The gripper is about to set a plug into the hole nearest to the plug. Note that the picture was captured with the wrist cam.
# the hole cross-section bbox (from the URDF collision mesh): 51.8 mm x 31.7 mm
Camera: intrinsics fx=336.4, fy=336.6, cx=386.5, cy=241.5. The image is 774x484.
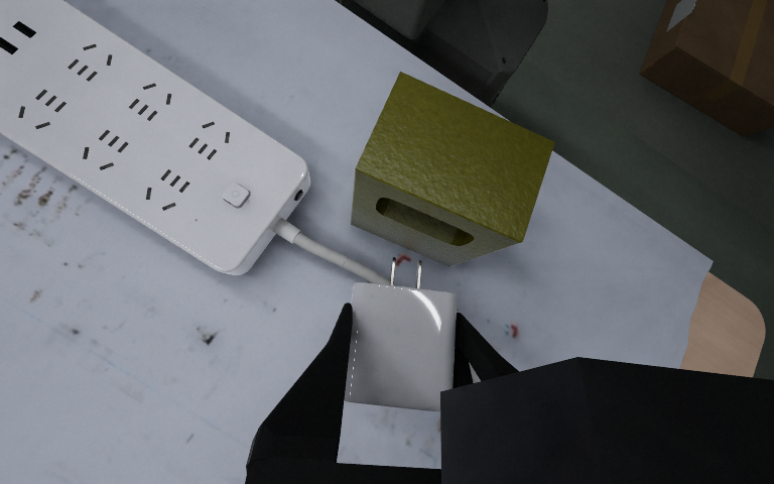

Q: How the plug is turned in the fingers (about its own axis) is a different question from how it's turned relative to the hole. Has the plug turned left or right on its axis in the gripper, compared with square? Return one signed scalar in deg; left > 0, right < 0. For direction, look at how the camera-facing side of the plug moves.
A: 8
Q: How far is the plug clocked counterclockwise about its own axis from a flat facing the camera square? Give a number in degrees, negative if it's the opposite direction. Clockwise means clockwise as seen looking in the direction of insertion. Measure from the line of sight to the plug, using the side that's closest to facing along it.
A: -5
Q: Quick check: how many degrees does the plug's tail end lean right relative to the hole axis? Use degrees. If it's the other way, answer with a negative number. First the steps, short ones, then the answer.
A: Leading end at (406, 259)
50 mm back along its center line: (397, 367)
If it were straight, that would be at (367, 358)
The difference has a component of 30.5 px right
At about 2.22 px/mm, that's 30.5 / 2.22 = 13.7 mm
Its tail end leans asin(13.7 / 50) = 16° that way, so its leading end points left
Answer: 16
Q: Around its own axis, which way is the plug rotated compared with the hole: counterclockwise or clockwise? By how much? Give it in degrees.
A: Counterclockwise, 6°
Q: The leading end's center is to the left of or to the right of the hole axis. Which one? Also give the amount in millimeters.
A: Left, 0.7 mm
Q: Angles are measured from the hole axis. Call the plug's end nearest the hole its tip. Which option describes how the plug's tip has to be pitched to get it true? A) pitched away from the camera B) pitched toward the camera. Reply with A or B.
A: B
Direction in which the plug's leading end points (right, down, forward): [0.11, -0.95, 0.29]
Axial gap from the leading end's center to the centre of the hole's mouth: 21.2 mm
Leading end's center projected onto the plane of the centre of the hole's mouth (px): (422, 220)
